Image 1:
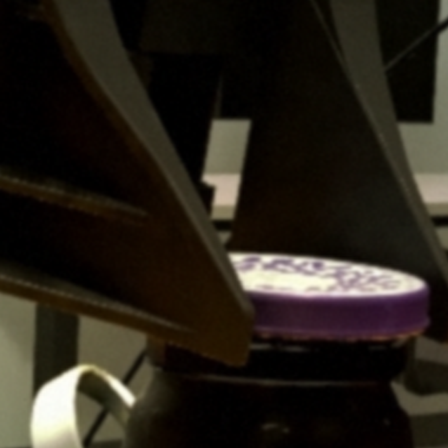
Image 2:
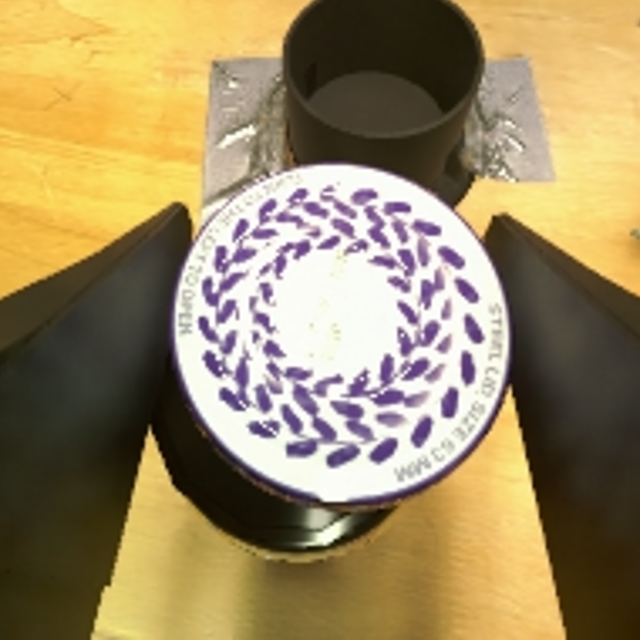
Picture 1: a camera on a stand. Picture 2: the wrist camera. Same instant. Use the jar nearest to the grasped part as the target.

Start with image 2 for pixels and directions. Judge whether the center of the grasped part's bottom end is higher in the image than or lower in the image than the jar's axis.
higher

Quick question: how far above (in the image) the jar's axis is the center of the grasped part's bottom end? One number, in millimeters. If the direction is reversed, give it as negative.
9.2

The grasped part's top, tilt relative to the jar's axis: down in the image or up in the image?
up

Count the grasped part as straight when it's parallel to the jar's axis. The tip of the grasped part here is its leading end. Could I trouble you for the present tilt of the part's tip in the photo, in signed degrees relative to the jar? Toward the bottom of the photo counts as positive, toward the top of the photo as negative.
+2°
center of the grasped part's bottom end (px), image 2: (334, 321)
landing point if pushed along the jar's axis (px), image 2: (334, 327)
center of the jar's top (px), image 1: (277, 332)
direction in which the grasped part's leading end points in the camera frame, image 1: [-0.06, 0.99, 0.14]
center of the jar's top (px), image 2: (285, 373)
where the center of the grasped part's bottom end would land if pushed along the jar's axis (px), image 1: (279, 340)

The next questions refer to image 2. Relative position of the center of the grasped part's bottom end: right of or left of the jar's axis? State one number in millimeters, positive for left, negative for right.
-10.6

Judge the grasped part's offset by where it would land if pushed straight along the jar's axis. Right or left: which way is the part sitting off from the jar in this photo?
right
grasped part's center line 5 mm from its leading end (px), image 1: (282, 292)
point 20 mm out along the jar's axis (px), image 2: (279, 357)
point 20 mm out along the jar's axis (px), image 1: (281, 246)
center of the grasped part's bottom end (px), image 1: (280, 314)
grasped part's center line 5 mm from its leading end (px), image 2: (335, 314)

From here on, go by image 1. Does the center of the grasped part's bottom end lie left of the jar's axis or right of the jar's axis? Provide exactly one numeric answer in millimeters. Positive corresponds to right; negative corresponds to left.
0.6

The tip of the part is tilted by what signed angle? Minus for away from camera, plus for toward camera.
-2°
